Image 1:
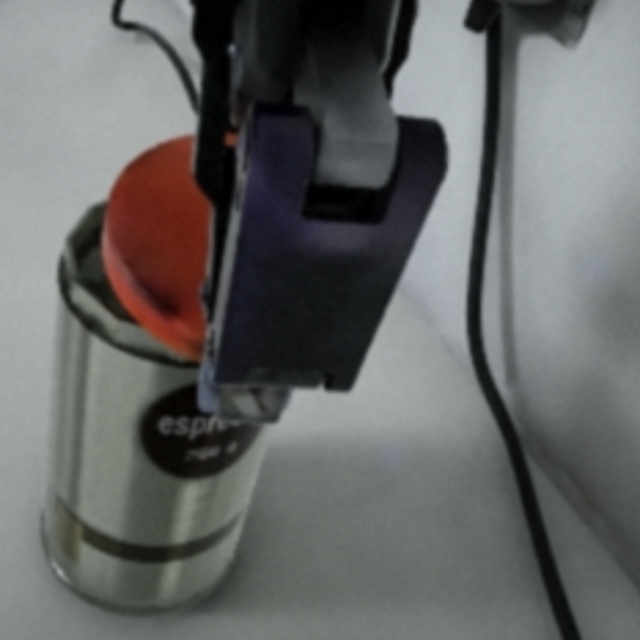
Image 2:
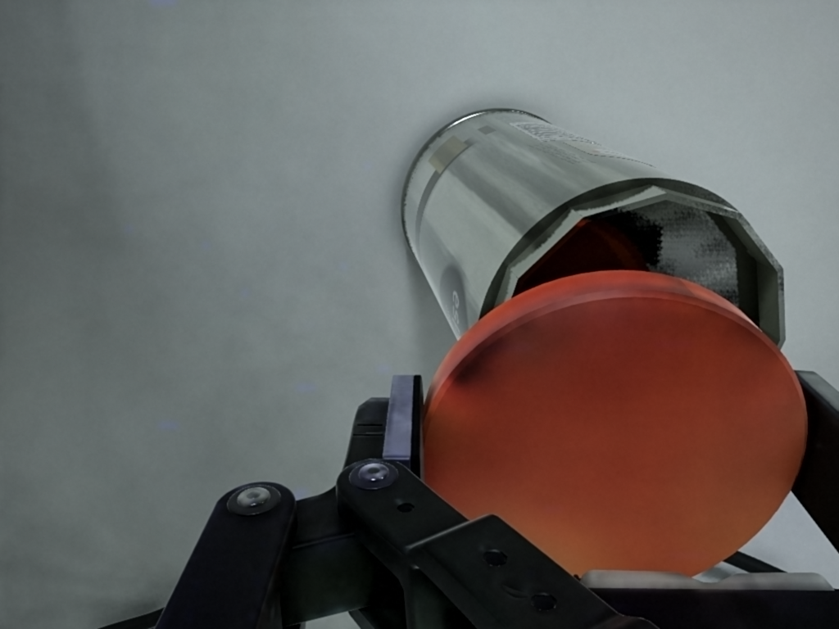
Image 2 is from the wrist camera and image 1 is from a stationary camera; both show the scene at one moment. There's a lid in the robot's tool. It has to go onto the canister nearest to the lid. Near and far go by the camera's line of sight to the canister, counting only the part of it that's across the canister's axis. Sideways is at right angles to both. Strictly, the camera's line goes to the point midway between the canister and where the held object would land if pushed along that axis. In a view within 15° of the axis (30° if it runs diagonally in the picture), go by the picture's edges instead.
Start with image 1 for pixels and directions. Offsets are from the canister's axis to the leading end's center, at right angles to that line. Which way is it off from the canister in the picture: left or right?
Right
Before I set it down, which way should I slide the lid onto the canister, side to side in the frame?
Left
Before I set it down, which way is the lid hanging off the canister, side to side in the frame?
Right
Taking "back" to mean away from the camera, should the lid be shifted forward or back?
back
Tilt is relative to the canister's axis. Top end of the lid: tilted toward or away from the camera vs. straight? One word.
toward
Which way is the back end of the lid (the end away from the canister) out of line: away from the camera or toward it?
Toward it
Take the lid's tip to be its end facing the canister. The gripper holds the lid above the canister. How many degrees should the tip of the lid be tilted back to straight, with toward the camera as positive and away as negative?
+9°
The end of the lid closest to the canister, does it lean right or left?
It leans left.
